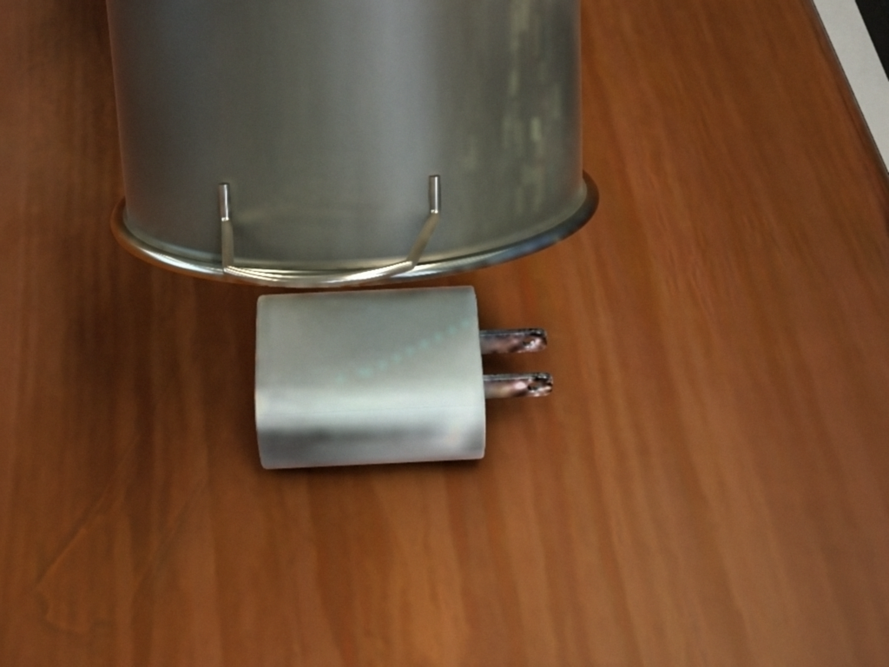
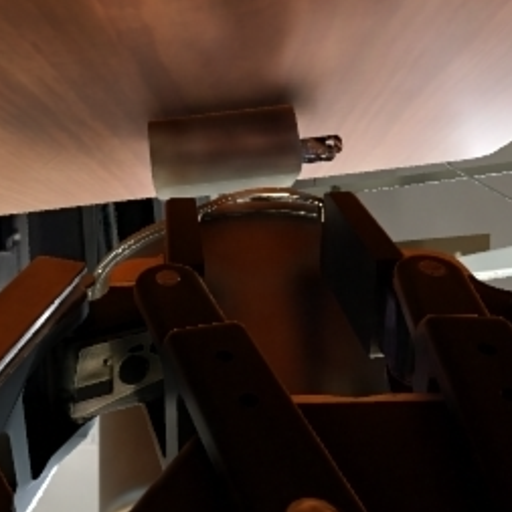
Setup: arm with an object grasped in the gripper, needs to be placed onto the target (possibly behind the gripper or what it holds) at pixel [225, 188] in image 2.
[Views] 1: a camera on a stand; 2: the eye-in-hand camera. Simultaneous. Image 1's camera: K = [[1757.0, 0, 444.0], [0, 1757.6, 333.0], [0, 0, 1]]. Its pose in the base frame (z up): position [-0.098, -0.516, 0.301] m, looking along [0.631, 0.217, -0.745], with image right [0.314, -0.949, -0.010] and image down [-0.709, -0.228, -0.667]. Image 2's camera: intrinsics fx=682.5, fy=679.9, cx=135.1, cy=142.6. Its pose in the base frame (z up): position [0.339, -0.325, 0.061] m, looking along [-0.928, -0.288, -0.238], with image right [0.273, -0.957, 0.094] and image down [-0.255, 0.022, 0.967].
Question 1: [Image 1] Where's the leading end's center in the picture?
(357, 208)
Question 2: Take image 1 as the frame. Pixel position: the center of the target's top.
(367, 340)
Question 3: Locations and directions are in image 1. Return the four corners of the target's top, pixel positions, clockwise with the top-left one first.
(255, 293), (475, 283), (484, 389), (252, 399)
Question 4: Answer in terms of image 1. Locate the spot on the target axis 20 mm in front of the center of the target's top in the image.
(362, 274)
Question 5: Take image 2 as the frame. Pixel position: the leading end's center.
(238, 290)
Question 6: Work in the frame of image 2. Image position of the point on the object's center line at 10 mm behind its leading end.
(242, 319)
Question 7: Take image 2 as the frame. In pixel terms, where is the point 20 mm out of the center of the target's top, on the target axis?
(233, 247)
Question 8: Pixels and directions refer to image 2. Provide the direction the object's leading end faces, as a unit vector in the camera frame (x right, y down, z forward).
[-0.03, -0.75, 0.66]
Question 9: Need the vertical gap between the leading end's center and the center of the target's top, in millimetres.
34.1 mm
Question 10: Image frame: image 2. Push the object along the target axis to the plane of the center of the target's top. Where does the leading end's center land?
(225, 186)
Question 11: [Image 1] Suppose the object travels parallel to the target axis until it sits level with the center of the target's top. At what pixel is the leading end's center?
(364, 323)
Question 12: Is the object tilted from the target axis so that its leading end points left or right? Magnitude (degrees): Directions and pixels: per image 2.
Left, 1°
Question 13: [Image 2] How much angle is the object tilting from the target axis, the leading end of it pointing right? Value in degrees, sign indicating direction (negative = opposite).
-1
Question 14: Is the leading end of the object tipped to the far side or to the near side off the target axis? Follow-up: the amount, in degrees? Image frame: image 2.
Far side, 28°
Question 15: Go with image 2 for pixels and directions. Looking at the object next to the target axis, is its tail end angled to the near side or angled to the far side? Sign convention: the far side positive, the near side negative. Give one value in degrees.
-28
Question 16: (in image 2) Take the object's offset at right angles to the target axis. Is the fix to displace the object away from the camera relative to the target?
Yes
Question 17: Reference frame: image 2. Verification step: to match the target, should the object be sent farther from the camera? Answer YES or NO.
YES
